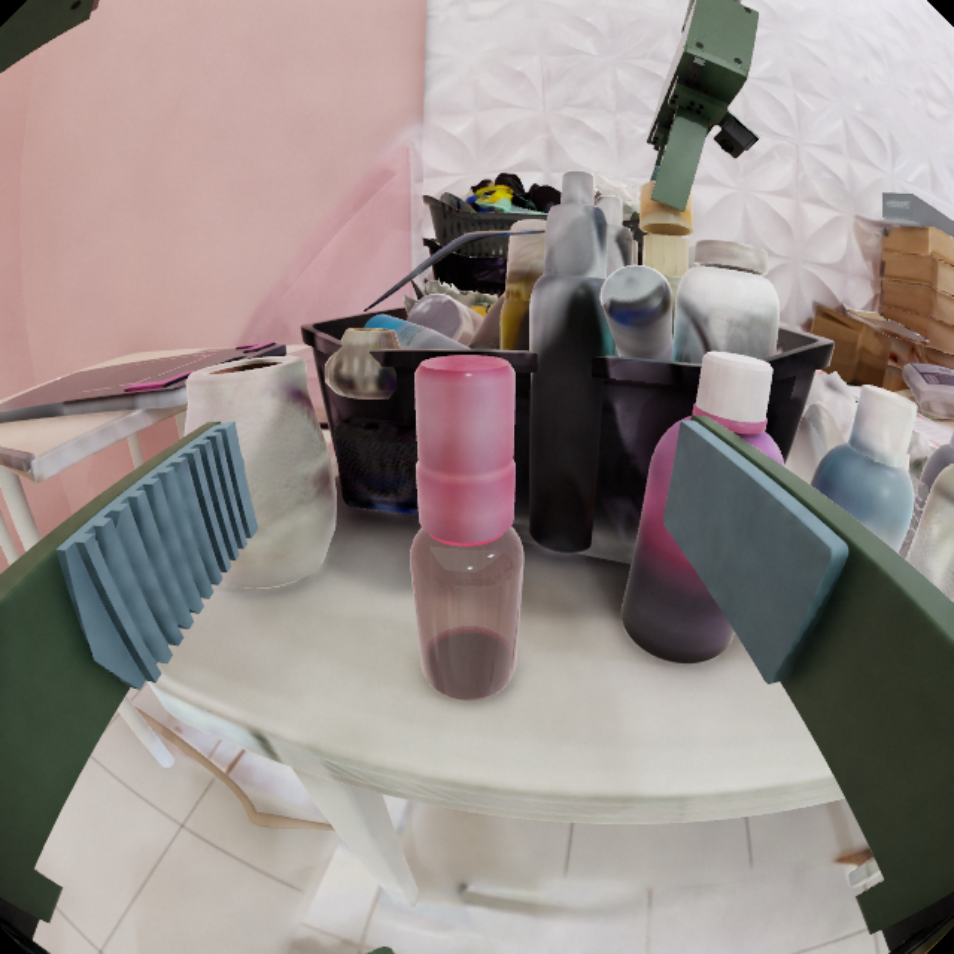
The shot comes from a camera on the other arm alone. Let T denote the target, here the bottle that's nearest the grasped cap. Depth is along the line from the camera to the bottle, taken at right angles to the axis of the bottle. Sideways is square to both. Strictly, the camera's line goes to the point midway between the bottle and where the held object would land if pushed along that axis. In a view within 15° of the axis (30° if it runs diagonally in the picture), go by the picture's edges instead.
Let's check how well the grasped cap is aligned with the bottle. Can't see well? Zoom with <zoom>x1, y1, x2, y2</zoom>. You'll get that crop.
<zoom>580, 130, 730, 280</zoom>
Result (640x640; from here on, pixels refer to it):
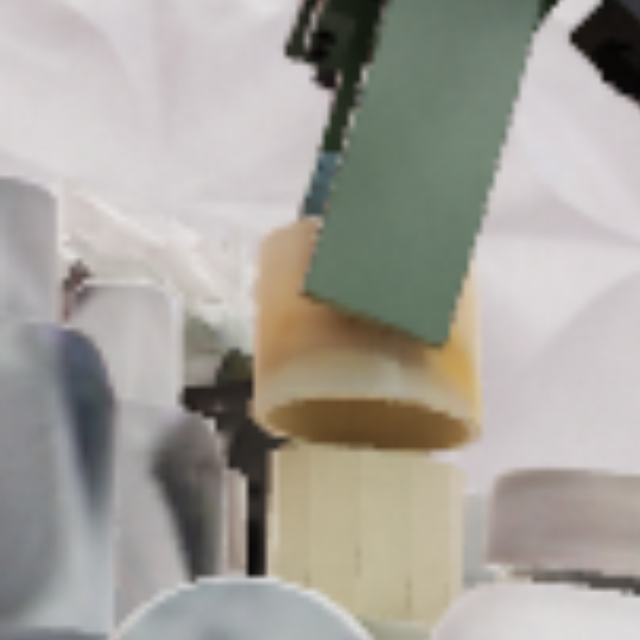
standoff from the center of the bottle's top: 5 mm
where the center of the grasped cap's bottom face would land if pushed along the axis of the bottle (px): (367, 456)
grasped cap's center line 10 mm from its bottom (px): (367, 371)
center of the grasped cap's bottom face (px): (368, 426)
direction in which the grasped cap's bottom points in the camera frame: [-0.03, 0.95, 0.30]
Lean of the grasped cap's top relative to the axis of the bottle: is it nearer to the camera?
no
